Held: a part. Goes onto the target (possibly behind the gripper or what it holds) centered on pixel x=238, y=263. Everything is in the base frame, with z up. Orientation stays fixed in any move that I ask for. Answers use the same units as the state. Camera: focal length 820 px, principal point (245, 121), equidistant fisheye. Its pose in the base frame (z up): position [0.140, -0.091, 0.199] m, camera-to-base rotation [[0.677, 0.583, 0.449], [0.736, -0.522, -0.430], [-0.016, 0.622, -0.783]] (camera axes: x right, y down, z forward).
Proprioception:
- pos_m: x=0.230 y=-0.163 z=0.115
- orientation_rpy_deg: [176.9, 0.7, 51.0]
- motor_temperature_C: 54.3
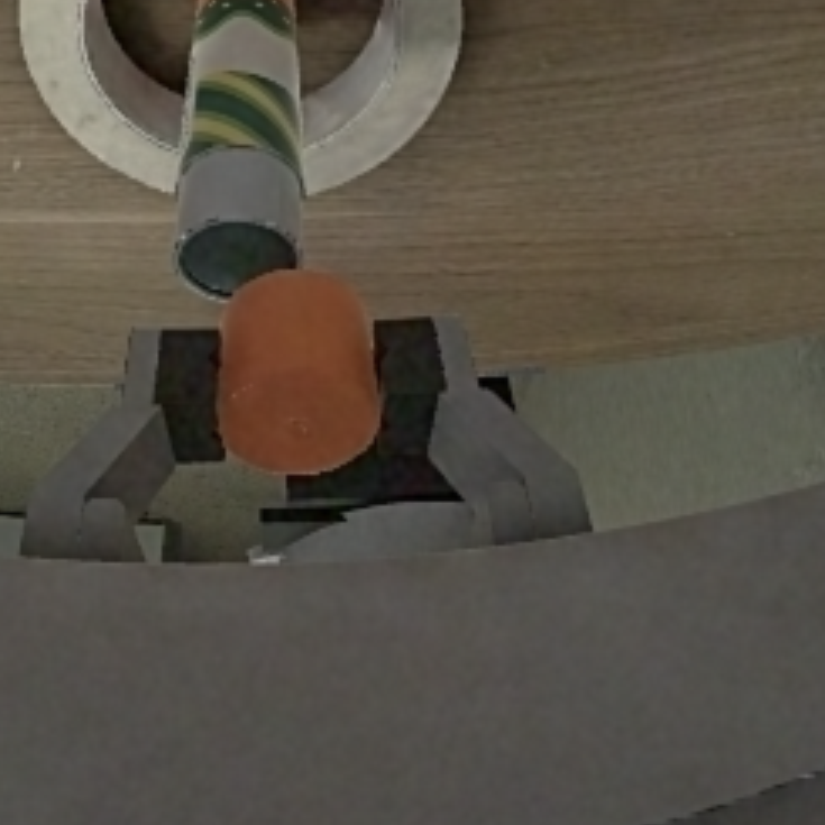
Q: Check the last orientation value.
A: [176.9, 0.7, 51.0]
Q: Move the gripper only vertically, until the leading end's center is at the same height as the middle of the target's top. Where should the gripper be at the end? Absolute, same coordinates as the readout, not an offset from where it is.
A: x=0.230 y=-0.163 z=0.104
